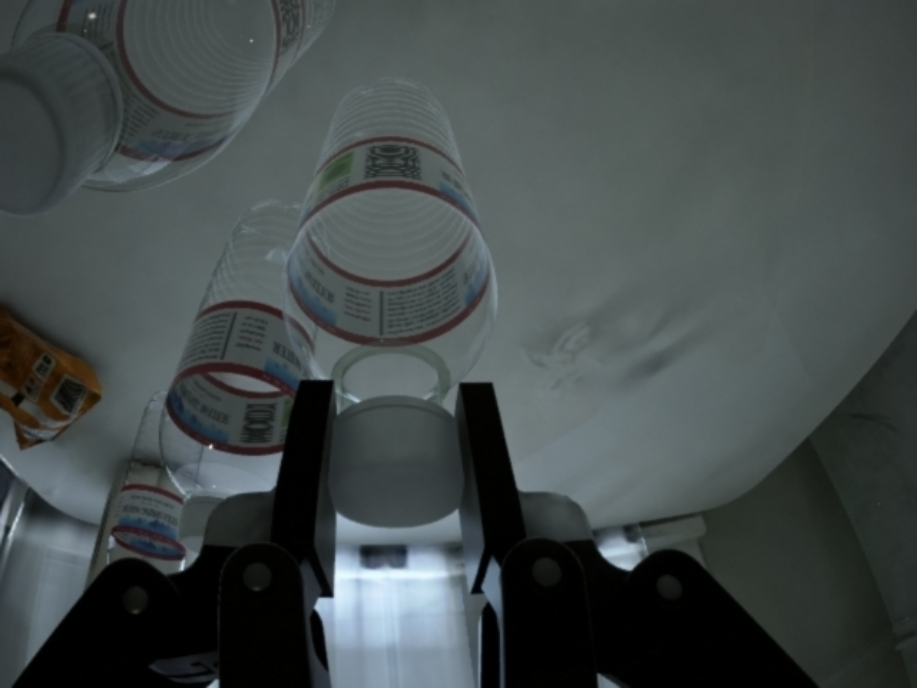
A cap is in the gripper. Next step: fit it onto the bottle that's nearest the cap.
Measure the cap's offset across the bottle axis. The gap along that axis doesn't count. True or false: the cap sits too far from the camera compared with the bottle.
False
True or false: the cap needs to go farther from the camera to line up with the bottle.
True
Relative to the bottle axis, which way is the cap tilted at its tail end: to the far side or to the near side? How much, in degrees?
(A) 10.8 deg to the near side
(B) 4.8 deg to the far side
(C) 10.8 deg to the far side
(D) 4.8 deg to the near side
D
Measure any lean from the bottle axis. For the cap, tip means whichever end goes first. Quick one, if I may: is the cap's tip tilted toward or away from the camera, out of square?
Away
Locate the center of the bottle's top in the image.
(390, 386)
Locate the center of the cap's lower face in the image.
(394, 440)
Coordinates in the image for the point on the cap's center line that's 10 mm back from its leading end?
(396, 479)
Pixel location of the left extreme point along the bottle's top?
(330, 388)
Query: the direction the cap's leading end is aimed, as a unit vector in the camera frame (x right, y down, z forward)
[-0.11, -0.65, 0.75]
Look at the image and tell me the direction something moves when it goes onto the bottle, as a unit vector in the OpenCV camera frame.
[-0.12, -0.71, 0.69]
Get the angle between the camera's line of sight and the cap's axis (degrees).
52.2 deg
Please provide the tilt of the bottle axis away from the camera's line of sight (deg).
50.7 deg
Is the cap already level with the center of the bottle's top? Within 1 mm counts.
no
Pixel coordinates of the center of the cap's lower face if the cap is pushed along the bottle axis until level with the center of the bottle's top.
(392, 373)
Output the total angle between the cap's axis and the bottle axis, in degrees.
4.9 deg
